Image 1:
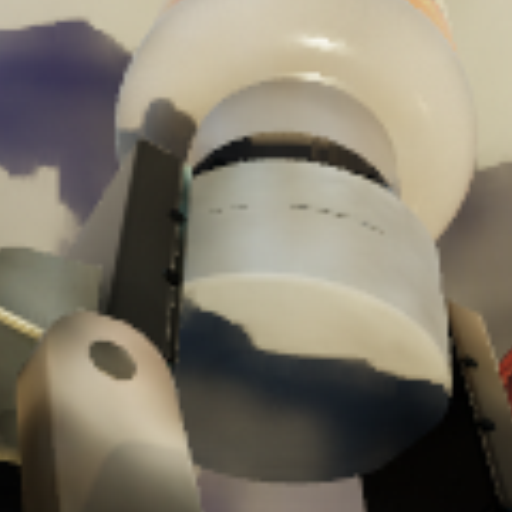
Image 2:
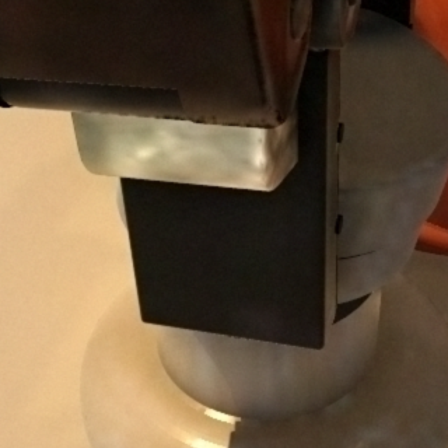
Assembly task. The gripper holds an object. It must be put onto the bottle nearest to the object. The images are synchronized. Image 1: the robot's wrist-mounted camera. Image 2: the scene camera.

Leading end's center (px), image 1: [287, 275]
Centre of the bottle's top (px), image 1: [286, 235]
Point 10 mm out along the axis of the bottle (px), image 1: [282, 278]
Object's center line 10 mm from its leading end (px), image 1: [281, 335]
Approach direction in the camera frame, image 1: [0.00, -0.37, 0.93]
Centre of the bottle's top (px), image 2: [262, 251]
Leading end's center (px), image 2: [264, 200]
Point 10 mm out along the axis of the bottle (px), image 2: [261, 195]
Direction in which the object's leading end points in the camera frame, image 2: [-0.03, 0.70, 0.72]
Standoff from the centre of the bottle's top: 8.5 mm
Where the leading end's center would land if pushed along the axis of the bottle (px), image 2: [265, 247]
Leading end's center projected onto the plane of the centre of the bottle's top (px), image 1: [290, 239]
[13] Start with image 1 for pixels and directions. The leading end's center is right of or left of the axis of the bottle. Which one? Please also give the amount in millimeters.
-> 0.7 mm right
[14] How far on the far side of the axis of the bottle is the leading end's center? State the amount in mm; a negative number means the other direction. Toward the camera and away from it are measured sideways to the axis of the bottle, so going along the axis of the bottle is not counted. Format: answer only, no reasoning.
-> 0.6
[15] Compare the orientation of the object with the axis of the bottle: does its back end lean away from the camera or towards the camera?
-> Away
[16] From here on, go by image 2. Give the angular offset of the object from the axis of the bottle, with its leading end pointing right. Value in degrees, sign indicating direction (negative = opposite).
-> -11
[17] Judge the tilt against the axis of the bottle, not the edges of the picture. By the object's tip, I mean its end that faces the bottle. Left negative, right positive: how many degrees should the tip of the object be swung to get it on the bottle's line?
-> 11°
